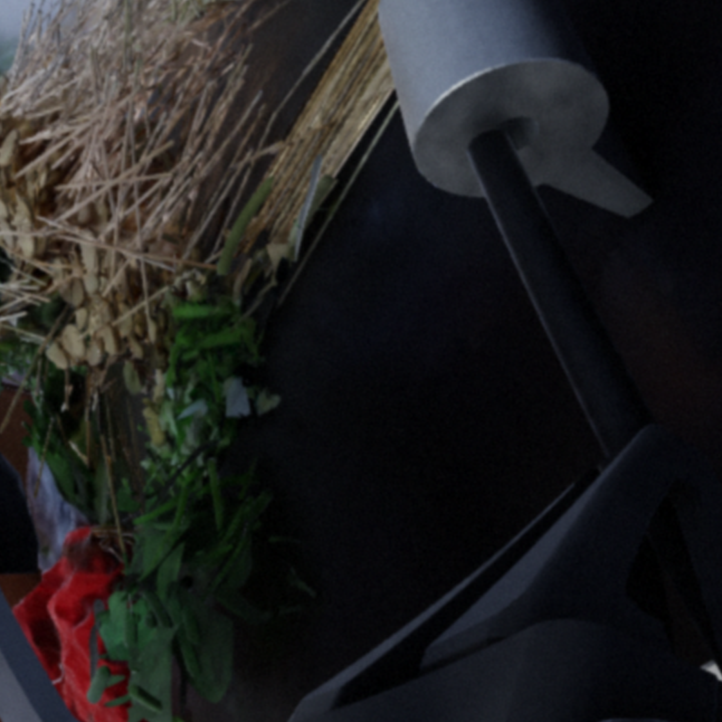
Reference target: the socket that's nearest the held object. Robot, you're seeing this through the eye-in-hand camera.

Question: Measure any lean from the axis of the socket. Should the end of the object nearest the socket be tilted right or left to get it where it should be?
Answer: right
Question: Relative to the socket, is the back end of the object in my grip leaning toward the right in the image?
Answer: Yes
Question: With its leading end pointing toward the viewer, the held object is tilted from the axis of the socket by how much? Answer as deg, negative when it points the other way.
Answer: -3
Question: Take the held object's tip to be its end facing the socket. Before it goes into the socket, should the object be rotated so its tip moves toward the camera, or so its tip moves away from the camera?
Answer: It should be rotated so its tip moves toward the camera.
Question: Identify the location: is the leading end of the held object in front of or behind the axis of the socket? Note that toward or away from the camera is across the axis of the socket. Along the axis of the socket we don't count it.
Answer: in front
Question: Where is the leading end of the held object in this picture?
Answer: (488, 146)
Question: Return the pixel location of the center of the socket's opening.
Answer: (514, 134)
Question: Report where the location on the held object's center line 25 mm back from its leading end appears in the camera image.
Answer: (521, 217)
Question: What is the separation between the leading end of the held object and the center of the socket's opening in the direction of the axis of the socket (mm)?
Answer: 5.7
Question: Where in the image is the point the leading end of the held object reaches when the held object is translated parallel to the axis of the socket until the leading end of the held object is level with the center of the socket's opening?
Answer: (483, 131)
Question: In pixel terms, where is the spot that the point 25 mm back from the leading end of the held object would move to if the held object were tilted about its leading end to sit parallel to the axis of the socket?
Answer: (515, 221)
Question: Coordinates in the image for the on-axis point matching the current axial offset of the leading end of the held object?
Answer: (520, 150)
